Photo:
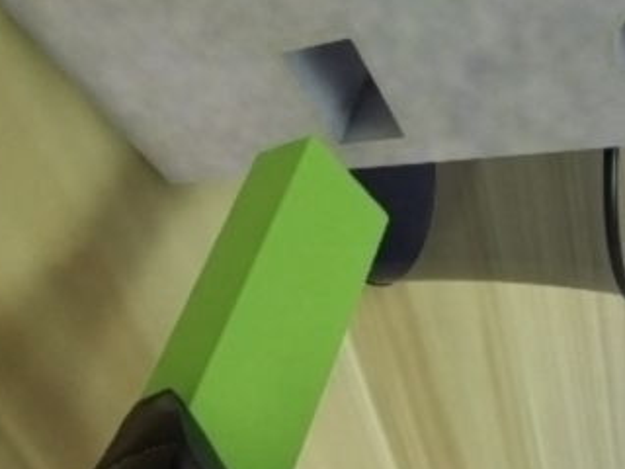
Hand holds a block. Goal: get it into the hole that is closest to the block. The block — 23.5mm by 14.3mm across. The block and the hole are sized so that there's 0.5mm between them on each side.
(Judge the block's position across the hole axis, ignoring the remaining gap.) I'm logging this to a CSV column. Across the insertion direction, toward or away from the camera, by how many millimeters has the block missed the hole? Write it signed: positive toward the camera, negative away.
-3

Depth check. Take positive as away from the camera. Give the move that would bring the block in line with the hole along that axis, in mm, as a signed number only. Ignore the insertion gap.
-3

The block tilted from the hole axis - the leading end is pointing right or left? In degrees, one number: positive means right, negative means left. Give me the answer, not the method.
0

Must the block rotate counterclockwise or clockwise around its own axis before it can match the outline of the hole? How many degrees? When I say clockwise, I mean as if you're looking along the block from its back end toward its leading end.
clockwise, 11 deg

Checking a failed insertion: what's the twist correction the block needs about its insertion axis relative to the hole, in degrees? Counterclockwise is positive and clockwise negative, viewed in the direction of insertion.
-11°

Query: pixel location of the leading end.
(324, 183)

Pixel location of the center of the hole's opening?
(343, 96)

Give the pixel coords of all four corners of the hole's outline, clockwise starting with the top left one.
(278, 53), (350, 37), (405, 137), (338, 144)

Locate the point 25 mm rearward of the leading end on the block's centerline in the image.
(275, 298)

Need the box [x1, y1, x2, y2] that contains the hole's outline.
[278, 37, 405, 144]

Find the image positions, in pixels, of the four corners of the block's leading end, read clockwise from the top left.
(257, 150), (314, 131), (391, 216), (333, 227)

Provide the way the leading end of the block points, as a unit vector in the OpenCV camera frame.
[0.37, -0.86, 0.35]

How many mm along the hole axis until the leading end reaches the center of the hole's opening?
17 mm

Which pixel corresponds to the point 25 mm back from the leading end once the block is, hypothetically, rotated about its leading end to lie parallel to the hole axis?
(276, 300)

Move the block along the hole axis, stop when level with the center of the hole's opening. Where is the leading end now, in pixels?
(353, 114)

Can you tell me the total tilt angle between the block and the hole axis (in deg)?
1 deg
